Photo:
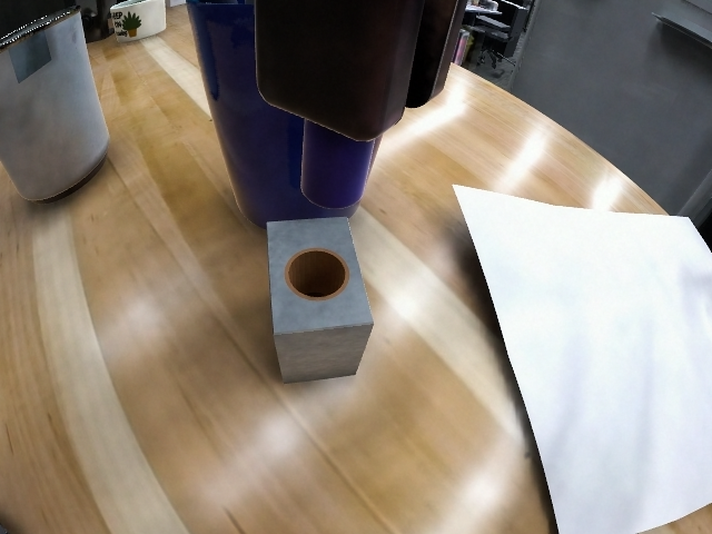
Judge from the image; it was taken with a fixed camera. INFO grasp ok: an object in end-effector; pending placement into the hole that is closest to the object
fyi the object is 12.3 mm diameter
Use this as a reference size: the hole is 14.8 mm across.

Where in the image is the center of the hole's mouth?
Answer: [317, 272]

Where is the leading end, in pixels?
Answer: [332, 189]

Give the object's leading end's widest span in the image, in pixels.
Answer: 62

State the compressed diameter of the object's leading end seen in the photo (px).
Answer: 40

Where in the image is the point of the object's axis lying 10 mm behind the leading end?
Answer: [337, 146]

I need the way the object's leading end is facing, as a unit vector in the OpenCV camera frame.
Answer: [-0.15, 0.60, 0.78]

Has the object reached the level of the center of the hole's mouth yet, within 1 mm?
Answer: No

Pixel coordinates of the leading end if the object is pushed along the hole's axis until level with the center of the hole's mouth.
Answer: [324, 274]

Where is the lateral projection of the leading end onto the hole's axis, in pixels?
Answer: [322, 187]

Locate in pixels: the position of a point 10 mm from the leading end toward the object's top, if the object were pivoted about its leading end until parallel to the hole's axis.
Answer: [336, 146]

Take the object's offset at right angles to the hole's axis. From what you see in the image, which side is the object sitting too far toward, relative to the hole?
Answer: The right

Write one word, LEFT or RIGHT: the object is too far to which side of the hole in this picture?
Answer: RIGHT

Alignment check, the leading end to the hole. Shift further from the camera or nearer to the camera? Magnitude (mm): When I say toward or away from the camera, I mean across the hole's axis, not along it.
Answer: 0 mm

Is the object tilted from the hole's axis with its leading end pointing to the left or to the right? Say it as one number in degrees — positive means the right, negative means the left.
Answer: -1

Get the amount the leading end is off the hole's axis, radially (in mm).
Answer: 2
